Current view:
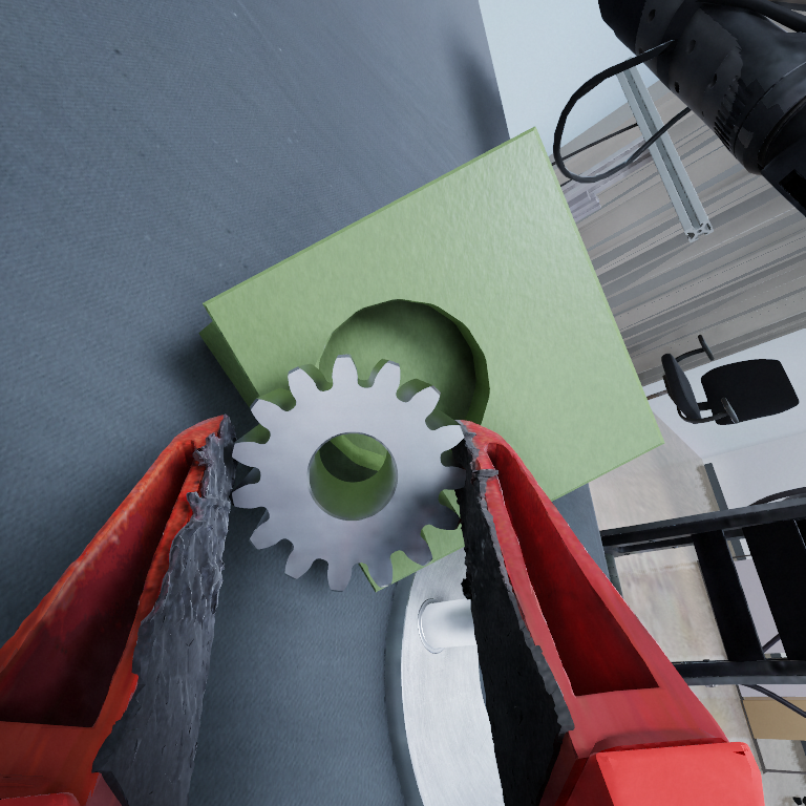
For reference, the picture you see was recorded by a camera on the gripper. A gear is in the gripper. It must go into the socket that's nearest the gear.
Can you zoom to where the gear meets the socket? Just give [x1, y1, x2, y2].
[140, 200, 580, 640]
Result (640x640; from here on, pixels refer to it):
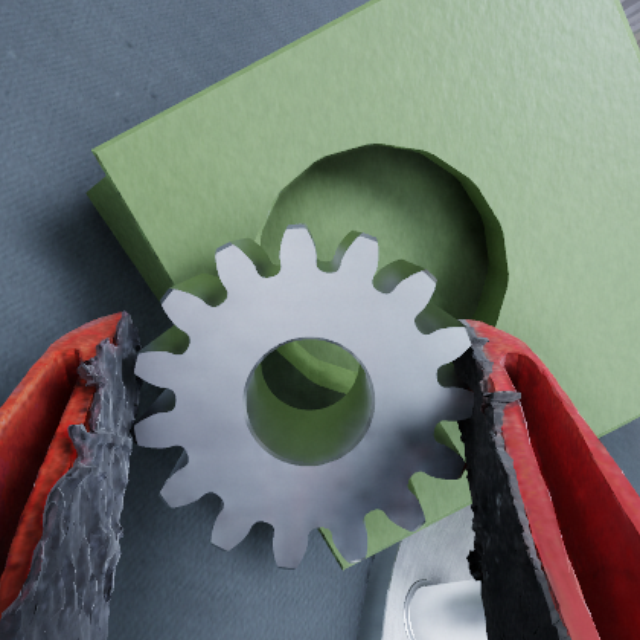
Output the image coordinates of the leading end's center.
(310, 361)
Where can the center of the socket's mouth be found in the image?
(381, 275)
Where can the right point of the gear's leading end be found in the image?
(445, 358)
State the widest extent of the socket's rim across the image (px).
258
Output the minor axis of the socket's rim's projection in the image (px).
252
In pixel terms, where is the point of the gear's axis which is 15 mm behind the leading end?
(309, 383)
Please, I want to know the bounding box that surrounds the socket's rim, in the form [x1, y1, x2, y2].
[252, 143, 508, 397]
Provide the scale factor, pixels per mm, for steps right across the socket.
5.9
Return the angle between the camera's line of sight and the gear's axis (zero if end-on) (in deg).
11.0
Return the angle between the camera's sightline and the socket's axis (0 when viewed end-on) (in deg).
10.9
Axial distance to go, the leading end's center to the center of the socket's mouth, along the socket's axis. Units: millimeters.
Hard to tell when looking along the axis: about 3 to 16 mm. A side view would help.
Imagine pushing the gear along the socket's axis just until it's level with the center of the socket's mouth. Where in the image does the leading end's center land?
(311, 342)
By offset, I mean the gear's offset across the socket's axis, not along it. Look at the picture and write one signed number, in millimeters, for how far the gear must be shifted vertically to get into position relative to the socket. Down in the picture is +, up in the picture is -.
-11.3 mm
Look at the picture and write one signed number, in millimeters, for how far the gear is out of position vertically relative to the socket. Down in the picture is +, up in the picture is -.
+11.3 mm
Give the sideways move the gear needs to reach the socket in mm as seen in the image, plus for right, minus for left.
+12.0 mm
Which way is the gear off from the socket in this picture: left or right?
left
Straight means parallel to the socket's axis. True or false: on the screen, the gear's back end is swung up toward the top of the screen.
True
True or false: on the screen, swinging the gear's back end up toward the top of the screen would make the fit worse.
True
